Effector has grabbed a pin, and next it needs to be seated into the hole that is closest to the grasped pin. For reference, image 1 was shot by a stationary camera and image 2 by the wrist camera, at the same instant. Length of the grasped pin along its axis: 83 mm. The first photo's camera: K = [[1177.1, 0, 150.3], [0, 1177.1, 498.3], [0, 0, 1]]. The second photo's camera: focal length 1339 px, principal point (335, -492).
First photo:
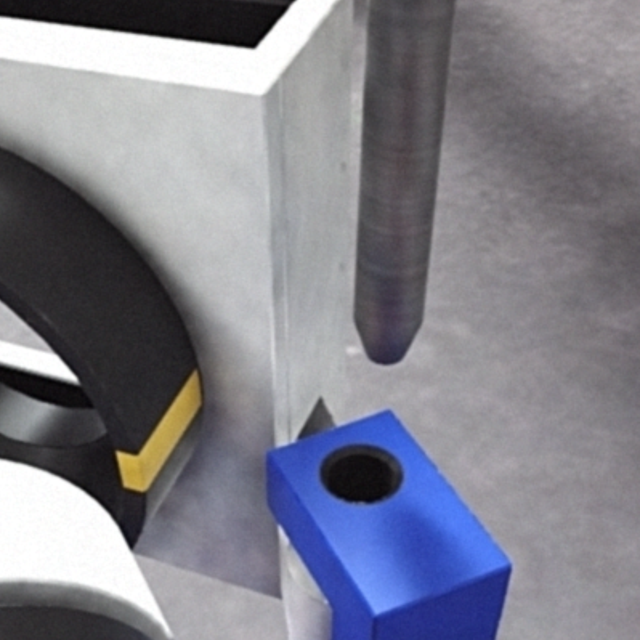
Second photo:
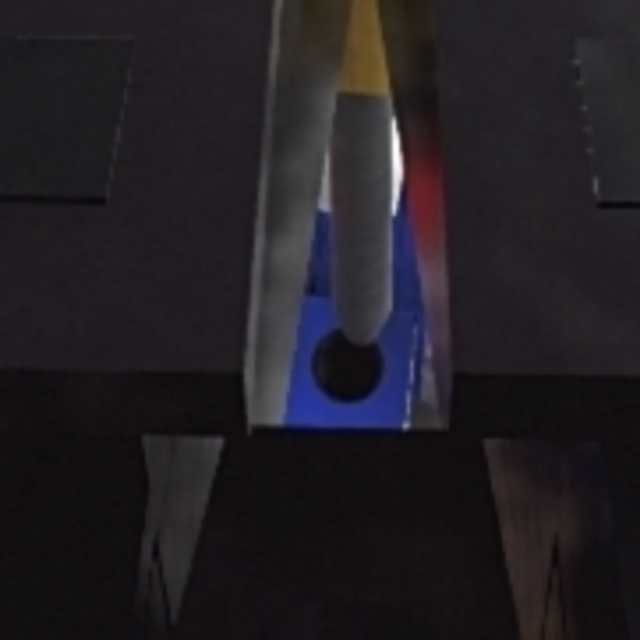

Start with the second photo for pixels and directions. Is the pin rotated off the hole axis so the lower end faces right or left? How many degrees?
Left, 0.3°
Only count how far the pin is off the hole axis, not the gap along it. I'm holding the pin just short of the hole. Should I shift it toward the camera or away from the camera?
I should shift it away from the camera.
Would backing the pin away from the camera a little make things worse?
No
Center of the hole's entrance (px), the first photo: (361, 474)
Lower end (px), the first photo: (385, 353)
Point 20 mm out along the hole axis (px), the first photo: (370, 337)
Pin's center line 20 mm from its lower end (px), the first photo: (397, 188)
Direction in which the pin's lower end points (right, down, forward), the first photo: [0.09, 0.66, 0.75]
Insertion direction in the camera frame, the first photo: [0.09, 0.66, 0.75]
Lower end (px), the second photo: (361, 328)
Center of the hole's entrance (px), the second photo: (347, 364)
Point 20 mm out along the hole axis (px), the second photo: (345, 271)
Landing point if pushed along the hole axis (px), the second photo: (362, 395)
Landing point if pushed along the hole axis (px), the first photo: (377, 450)
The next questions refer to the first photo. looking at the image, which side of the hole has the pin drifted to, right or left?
right
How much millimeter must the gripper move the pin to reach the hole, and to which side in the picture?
1.6 mm to the left
